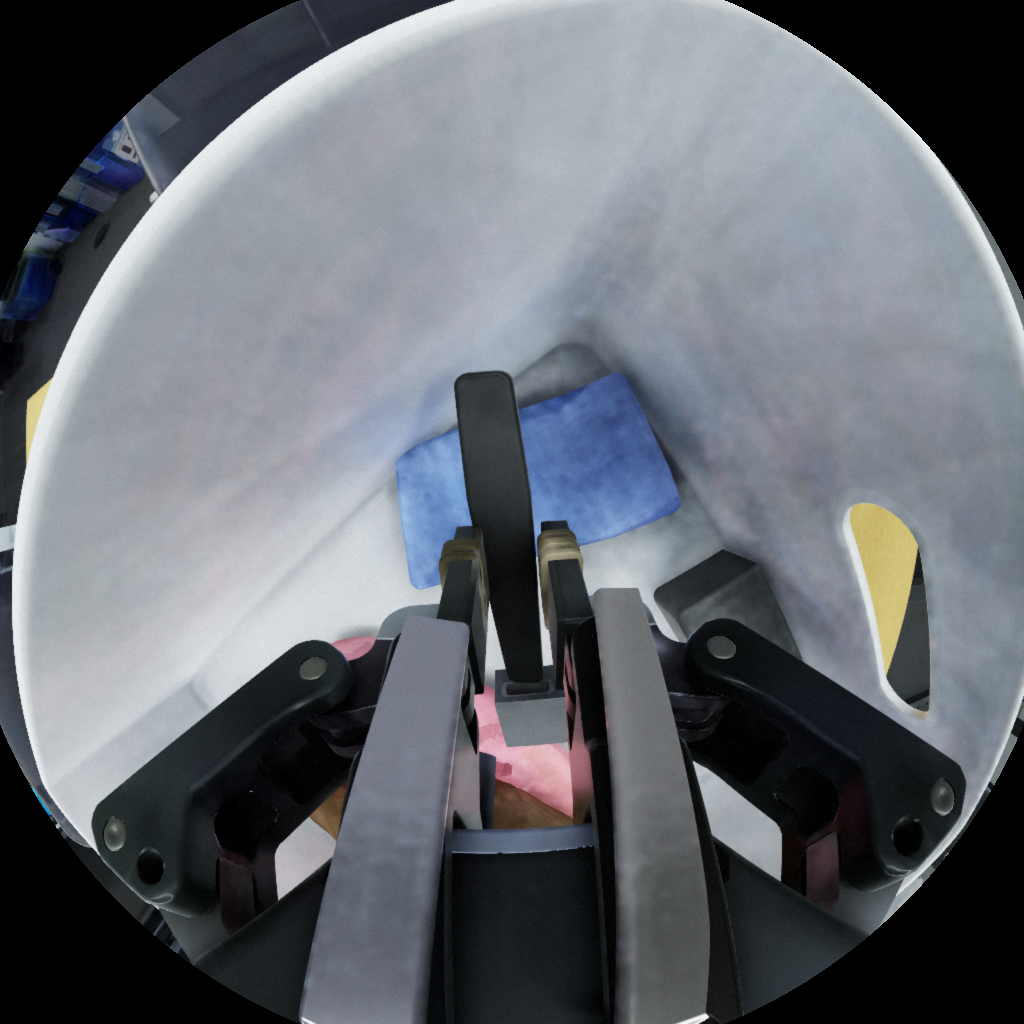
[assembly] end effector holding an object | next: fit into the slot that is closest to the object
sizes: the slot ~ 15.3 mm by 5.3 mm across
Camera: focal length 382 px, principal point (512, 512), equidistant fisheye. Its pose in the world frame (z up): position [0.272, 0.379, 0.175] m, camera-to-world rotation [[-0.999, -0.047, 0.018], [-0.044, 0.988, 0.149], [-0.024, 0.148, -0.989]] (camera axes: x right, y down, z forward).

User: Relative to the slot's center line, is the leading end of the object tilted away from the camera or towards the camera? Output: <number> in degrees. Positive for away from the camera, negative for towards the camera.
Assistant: 1
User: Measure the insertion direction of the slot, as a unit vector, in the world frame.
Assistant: [-0.15, 0.93, -0.34]
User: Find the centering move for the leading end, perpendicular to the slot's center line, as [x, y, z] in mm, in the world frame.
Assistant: [-0.2, 0.8, 2.4]
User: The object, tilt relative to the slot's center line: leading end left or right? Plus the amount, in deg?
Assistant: 0°
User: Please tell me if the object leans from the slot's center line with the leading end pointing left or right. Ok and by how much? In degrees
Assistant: 0°
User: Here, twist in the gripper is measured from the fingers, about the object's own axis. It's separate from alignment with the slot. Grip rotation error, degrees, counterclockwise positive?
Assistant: -7°
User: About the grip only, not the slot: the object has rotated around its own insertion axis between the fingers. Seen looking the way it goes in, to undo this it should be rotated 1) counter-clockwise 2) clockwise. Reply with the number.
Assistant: 1
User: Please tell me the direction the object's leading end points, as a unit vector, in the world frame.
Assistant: [-0.14, 0.92, -0.35]
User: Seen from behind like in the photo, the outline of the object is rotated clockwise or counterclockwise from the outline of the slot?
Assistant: clockwise
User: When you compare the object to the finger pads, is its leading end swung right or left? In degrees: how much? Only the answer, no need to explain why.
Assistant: 3° right
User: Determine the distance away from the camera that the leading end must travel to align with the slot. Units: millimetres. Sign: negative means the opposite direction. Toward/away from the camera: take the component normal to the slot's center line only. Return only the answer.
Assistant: -3
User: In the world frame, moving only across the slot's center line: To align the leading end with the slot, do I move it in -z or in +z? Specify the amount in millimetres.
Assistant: 2 mm +z
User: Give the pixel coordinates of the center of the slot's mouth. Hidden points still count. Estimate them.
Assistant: (527, 688)
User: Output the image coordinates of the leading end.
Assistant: (526, 679)
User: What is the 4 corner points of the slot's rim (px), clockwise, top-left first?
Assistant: (506, 683), (548, 680), (549, 691), (506, 695)
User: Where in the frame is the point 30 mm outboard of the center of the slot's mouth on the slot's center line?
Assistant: (519, 632)
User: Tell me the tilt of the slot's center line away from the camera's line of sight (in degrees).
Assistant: 36
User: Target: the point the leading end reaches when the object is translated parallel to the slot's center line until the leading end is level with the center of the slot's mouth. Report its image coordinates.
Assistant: (527, 682)
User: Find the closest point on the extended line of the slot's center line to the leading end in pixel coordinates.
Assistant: (527, 685)
